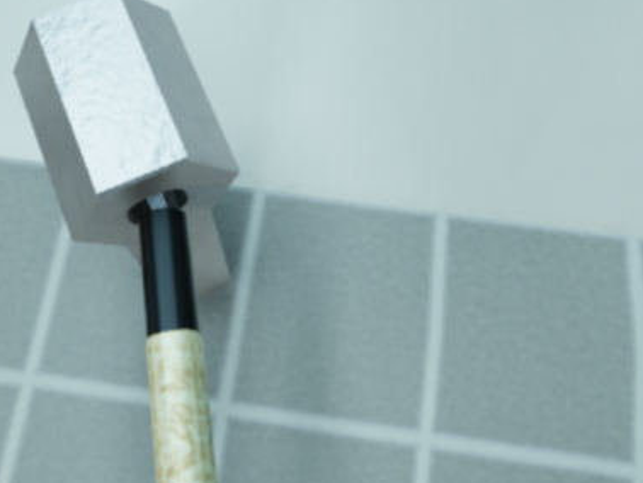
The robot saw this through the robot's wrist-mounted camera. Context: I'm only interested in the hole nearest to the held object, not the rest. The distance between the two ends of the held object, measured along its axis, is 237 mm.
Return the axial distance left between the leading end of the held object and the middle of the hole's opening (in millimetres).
3
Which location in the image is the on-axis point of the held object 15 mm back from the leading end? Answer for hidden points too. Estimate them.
(171, 312)
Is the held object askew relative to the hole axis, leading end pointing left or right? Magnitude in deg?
14.6° right
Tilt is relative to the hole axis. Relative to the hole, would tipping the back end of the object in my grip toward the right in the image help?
Yes
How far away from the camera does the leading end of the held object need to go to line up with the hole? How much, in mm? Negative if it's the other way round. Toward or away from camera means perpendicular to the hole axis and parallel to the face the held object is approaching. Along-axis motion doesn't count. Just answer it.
3
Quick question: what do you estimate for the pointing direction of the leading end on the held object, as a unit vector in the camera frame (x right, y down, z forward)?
[-0.15, -0.84, 0.52]
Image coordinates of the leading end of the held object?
(163, 216)
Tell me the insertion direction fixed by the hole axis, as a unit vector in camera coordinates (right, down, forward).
[-0.39, -0.83, 0.39]
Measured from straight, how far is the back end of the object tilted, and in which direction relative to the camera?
6.6°, toward the camera
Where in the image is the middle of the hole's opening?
(157, 207)
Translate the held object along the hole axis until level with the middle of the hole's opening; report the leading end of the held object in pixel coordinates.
(156, 200)
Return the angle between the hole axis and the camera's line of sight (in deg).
68.4
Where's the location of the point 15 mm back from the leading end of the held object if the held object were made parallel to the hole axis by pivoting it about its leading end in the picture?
(199, 308)
